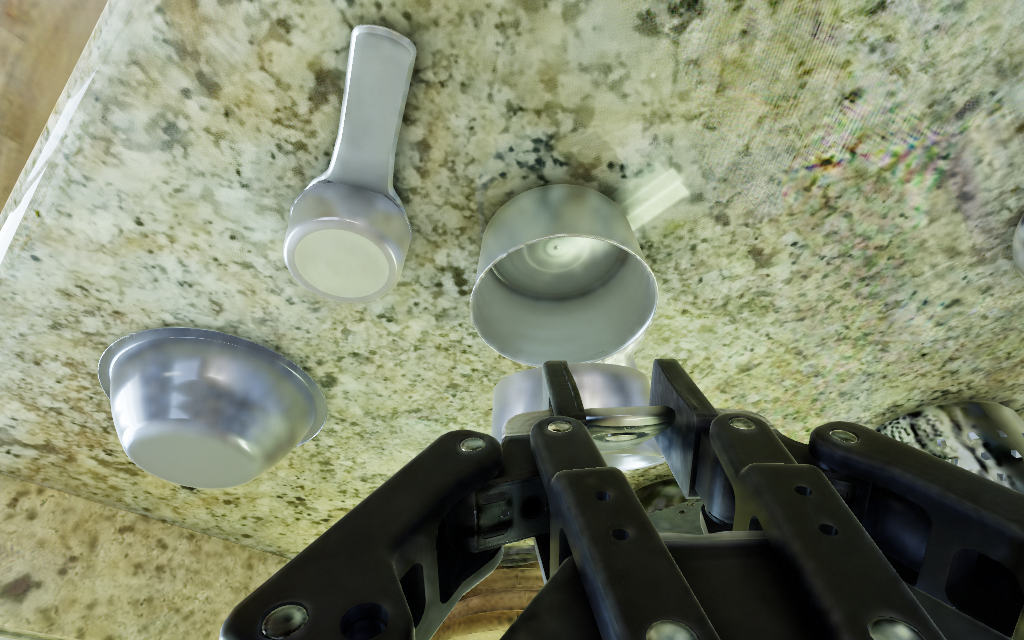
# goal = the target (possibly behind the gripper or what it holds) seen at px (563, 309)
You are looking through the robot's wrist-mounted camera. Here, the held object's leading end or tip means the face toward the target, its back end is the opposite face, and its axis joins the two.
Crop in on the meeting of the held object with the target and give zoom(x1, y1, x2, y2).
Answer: zoom(360, 140, 750, 530)
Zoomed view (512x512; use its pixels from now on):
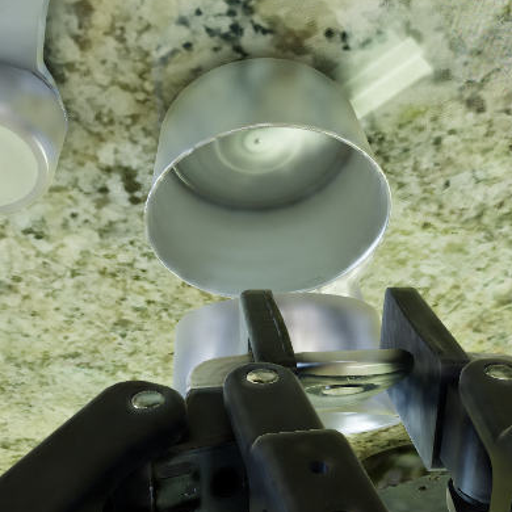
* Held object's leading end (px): (275, 319)
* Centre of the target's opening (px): (267, 222)
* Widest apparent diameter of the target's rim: 240 px
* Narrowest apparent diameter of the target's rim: 168 px
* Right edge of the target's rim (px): (388, 208)
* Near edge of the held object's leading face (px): (270, 291)
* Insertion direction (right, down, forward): [-0.02, -0.72, 0.69]
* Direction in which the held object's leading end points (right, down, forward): [-0.04, -0.93, 0.35]
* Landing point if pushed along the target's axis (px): (266, 240)
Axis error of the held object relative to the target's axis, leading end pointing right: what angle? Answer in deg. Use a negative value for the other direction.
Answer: 2
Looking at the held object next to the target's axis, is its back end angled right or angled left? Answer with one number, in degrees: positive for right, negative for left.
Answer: -2
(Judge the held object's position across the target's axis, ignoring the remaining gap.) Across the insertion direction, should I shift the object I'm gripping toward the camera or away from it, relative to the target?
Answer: I should shift it toward the camera.
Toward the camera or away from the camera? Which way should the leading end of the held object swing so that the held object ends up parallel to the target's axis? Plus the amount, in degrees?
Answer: Away, 23 degrees
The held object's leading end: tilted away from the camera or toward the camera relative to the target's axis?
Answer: Toward
